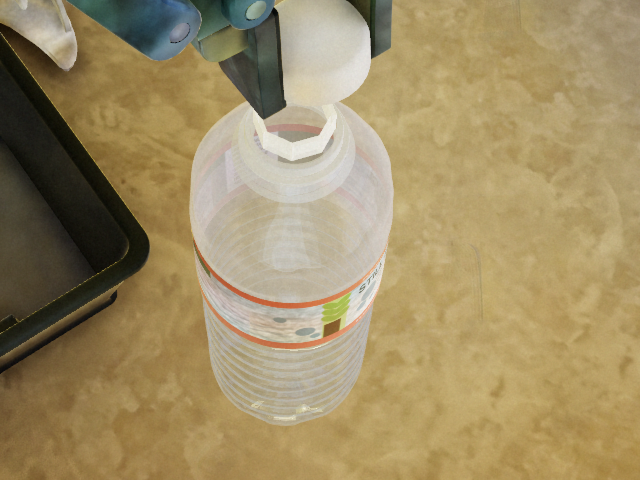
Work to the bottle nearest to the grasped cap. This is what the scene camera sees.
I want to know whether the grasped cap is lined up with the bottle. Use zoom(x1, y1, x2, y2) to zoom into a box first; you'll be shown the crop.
zoom(150, 0, 430, 280)
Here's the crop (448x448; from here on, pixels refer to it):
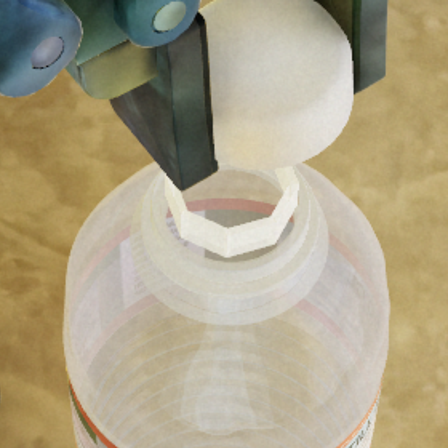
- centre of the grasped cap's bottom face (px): (263, 97)
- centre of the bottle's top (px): (232, 178)
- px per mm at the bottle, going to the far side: 4.9
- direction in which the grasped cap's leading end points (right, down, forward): [0.03, 0.48, 0.88]
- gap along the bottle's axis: 31.1 mm
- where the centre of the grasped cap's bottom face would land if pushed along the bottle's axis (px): (257, 201)

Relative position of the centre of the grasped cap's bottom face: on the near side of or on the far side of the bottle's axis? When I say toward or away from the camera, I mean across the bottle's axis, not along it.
near side

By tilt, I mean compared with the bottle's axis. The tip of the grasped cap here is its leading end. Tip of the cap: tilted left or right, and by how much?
Right by 3.8°

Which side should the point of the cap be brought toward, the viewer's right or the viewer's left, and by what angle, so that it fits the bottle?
The viewer's left, 3.8°
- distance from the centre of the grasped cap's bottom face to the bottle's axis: 6.3 mm
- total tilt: 4.4°
